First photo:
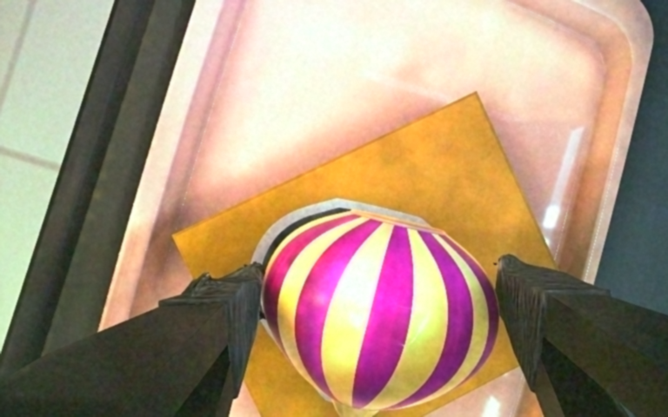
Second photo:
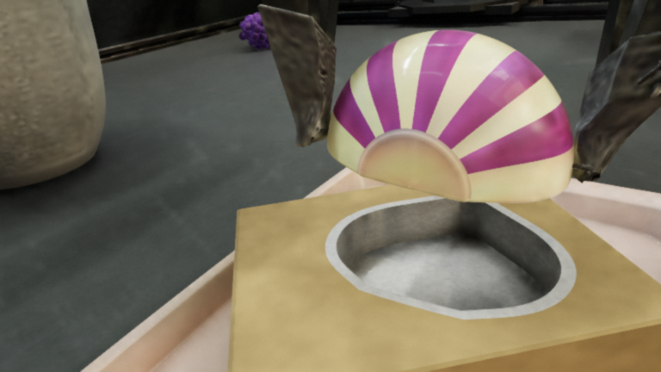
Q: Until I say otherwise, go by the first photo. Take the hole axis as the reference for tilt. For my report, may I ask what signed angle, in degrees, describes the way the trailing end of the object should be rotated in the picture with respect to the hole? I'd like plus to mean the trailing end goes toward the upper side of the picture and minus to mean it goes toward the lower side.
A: +3°

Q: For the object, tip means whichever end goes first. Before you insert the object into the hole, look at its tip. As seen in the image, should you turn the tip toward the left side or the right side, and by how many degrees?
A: The left side, 7 degrees

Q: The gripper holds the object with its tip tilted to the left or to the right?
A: The tip is tilted to the right.

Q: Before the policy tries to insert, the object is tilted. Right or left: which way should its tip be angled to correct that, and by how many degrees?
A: Left, 7 degrees
